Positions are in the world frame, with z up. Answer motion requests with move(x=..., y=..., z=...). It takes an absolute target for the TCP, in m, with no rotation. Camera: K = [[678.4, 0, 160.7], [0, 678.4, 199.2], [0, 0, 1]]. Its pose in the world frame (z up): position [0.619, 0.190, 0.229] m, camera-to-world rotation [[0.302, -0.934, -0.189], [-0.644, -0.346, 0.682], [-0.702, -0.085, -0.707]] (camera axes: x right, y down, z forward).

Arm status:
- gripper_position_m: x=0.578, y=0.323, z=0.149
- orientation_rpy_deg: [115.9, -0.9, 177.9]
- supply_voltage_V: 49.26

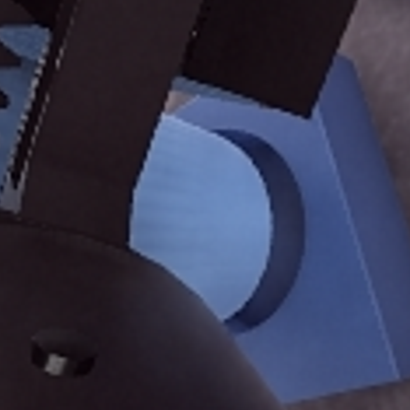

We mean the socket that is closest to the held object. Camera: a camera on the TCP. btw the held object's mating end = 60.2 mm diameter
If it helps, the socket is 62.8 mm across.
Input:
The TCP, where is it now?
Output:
x=0.578, y=0.323, z=0.149
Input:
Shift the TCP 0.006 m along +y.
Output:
move(x=0.578, y=0.329, z=0.149)
